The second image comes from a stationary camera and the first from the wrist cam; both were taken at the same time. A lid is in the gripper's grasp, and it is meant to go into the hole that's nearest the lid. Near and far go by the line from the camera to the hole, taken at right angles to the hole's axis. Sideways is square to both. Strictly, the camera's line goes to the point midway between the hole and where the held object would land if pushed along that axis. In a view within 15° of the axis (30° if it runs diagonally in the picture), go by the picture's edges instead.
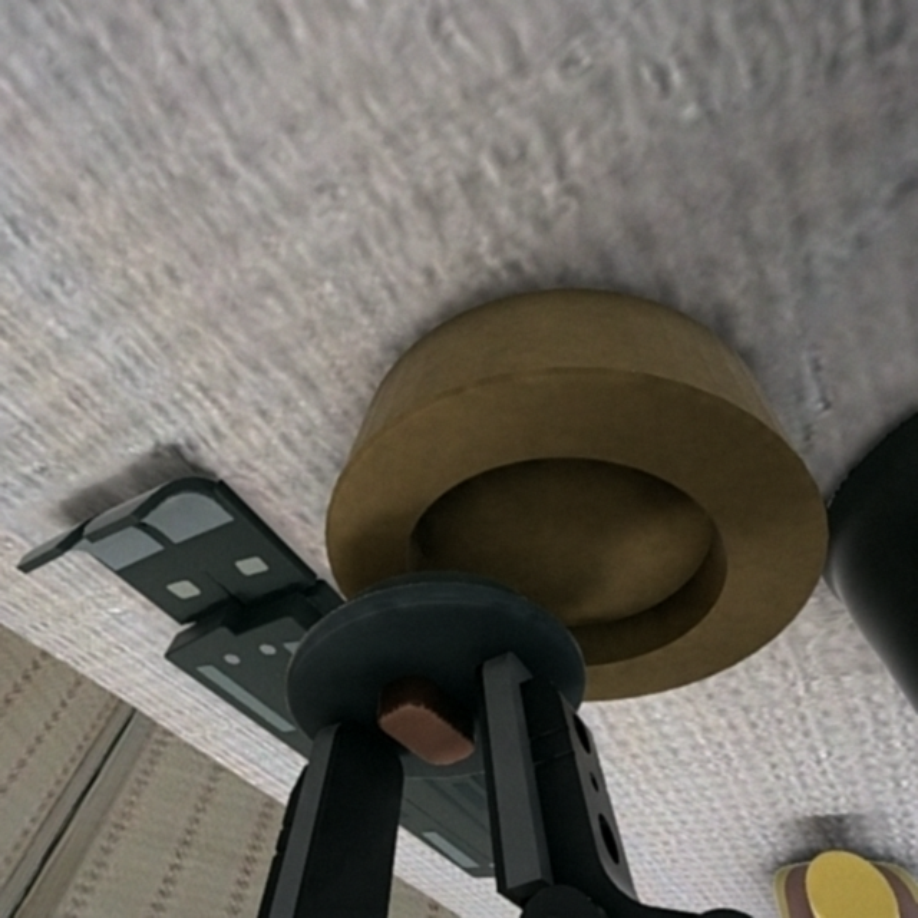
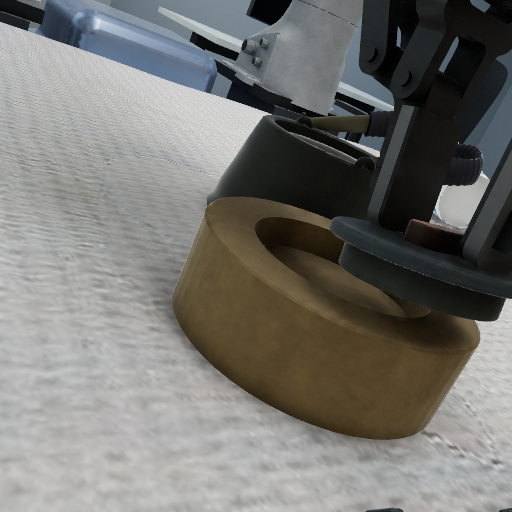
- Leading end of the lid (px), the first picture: [436, 649]
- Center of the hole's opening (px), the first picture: [559, 579]
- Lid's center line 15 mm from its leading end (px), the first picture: [438, 712]
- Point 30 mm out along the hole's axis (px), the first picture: [564, 718]
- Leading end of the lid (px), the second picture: [415, 288]
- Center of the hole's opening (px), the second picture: [343, 262]
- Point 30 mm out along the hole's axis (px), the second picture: [382, 184]
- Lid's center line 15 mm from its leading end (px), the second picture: [433, 241]
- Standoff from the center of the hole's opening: 8.9 mm
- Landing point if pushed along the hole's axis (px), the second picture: [401, 312]
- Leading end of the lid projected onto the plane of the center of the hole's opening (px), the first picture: [442, 615]
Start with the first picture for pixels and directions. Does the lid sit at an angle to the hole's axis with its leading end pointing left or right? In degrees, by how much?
Left, 9 degrees
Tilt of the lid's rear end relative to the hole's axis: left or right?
Right
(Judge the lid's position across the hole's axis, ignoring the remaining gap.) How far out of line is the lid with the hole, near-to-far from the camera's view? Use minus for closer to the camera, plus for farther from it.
+16.5 mm
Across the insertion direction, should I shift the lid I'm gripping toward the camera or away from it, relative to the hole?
I should shift it toward the camera.
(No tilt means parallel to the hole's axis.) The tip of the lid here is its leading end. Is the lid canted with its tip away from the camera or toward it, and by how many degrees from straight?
Tip away from the camera, 5°
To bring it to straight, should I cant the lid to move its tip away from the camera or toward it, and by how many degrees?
Tip toward the camera, 5°
